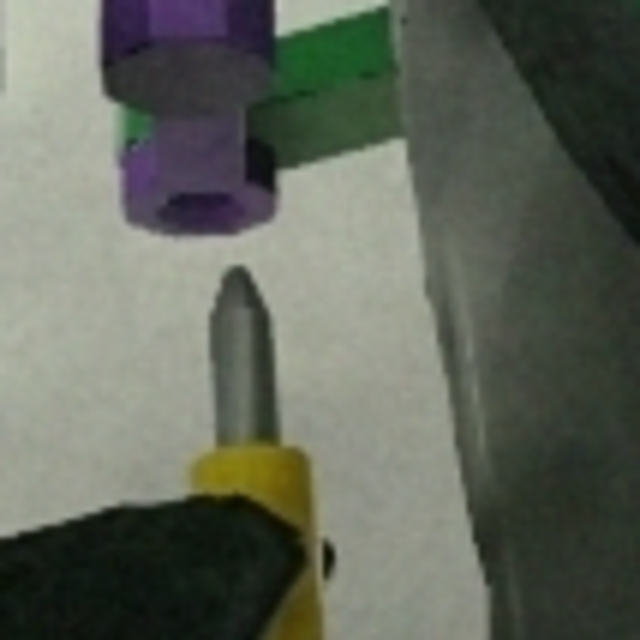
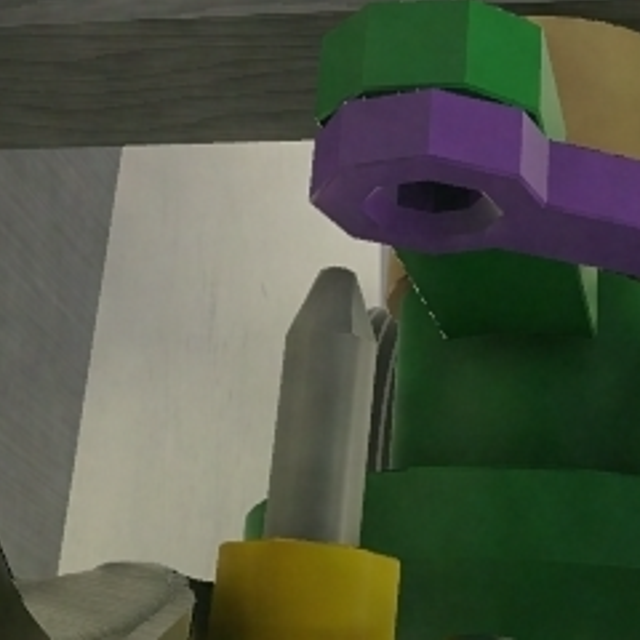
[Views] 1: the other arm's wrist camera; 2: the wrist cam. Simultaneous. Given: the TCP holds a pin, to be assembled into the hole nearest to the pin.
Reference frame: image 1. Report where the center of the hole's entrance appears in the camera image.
(200, 209)
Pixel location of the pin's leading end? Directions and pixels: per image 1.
(236, 268)
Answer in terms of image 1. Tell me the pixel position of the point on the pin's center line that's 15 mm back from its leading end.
(245, 396)
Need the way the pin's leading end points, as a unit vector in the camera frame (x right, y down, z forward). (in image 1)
[-0.07, -0.86, 0.51]
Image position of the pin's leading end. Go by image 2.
(338, 270)
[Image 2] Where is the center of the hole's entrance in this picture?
(431, 208)
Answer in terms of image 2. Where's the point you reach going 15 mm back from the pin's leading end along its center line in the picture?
(318, 460)
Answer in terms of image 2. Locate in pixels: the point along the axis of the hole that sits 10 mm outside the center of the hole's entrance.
(423, 330)
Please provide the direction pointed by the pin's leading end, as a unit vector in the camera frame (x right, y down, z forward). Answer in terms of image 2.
[0.08, -0.91, 0.42]
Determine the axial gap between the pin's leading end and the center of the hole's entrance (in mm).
5.0
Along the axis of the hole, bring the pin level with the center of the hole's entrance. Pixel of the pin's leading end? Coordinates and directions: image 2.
(343, 211)
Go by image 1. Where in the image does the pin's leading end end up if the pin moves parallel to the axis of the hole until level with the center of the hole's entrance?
(234, 227)
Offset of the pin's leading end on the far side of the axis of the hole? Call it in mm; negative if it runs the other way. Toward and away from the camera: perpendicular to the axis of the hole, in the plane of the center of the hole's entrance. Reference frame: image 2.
1.9
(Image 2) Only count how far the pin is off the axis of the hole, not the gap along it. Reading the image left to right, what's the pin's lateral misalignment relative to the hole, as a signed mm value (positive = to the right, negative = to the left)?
-6.9 mm
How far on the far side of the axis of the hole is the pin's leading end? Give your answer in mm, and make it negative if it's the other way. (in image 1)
6.0
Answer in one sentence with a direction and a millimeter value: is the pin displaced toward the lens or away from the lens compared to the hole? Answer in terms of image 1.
It is displaced 6.0 mm away from the lens.
